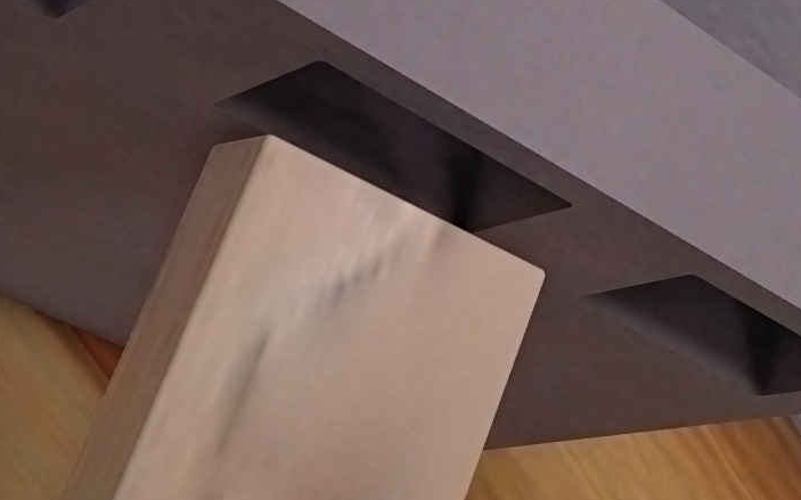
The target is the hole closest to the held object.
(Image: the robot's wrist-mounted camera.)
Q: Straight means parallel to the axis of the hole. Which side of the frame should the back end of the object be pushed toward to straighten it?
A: Right

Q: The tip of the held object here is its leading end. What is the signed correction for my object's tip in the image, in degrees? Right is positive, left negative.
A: -9°

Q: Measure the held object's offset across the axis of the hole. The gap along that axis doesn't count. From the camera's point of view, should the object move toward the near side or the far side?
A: Toward the far side.

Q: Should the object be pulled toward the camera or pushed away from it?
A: pushed

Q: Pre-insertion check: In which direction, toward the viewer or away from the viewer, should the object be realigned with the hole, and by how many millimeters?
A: Away from the viewer, 1.9 mm

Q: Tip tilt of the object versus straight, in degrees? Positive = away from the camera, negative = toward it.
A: -11°

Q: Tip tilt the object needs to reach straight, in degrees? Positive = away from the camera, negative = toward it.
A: +11°
